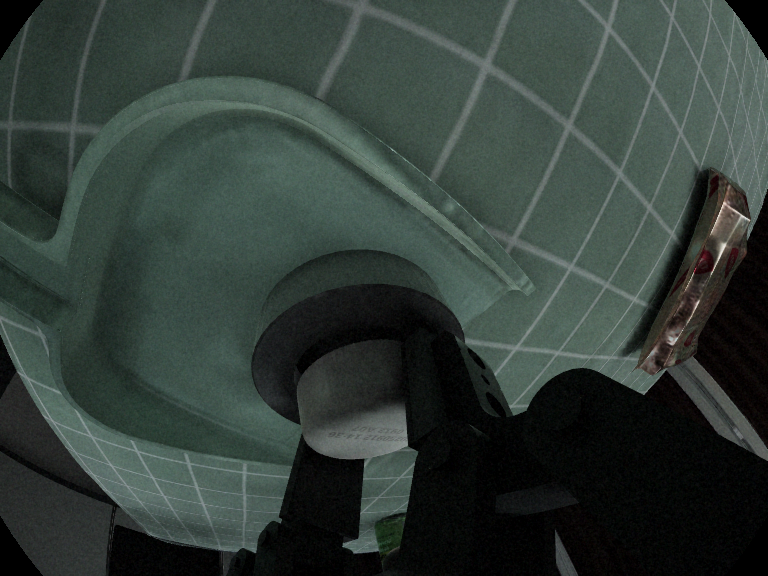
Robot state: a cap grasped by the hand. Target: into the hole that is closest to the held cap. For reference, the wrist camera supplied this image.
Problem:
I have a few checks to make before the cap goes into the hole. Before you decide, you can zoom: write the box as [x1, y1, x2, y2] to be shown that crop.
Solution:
[250, 240, 520, 510]
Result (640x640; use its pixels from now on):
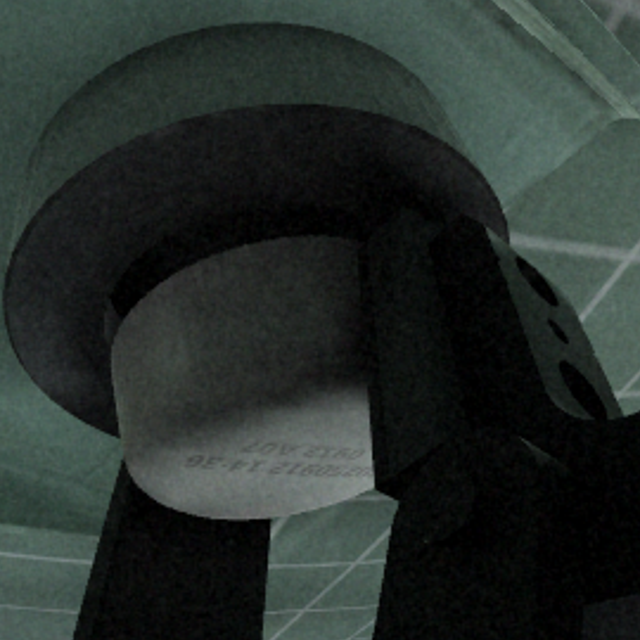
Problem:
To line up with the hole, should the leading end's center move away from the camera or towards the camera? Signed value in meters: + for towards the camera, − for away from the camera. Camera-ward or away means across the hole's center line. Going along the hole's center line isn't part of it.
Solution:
-0.0003
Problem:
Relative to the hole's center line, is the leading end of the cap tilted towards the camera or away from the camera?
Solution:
towards
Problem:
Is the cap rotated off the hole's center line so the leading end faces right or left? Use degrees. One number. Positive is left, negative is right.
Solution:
3
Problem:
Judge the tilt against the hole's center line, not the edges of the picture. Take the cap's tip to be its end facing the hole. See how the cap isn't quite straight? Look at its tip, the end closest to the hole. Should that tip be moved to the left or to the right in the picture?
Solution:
Right
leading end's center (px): (272, 346)
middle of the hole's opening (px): (266, 326)
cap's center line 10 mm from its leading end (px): (291, 411)
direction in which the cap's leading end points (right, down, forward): [-0.26, -0.59, 0.77]
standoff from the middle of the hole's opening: 0.0037 m
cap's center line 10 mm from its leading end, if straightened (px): (286, 409)
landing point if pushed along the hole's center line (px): (267, 325)
